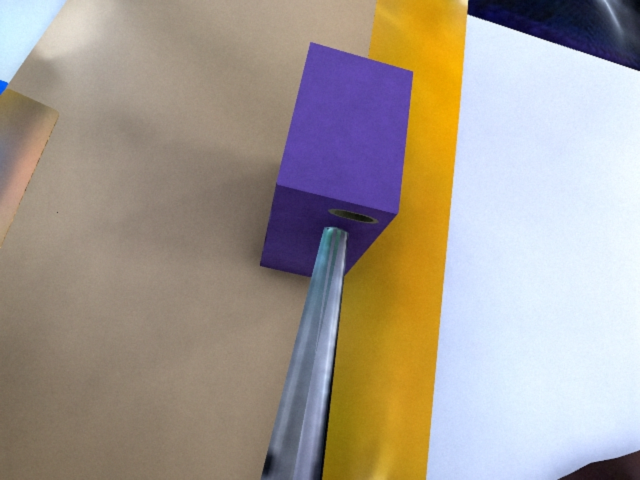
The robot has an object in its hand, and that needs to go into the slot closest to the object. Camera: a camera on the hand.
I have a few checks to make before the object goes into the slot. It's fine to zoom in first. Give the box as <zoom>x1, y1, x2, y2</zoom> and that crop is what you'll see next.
<zoom>270, 190, 440, 360</zoom>
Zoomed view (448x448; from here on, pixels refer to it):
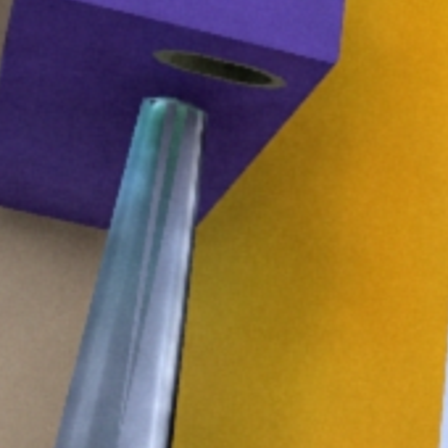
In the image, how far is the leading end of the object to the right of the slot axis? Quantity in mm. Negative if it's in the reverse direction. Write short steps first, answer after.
Leading end at (176, 101), slot at (220, 69)
Gap along the axis ≈ 1.8 mm
Pushed straight in, it lands at (178, 87)
Its miss has a component of 37.8 px to the left
Scale that way ≈ 8.81 px/mm
Offset = 37.8 / 8.81 = 4.3 mm
So: -4.3
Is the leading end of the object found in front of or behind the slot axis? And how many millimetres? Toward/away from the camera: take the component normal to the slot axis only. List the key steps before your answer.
Leading end at (176, 101), slot at (220, 69)
Gap along the axis ≈ 1.8 mm
Pushed straight in, it lands at (178, 87)
Its miss has a component of 24.4 px away from the viewer
Scale that way ≈ 3.93 px/mm
Offset = 24.4 / 3.93 = 6.2 mm
So: 6.2 mm behind
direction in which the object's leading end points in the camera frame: [0.18, -0.90, 0.40]
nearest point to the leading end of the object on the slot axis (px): (217, 83)
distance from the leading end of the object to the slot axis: 7.5 mm
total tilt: 1°
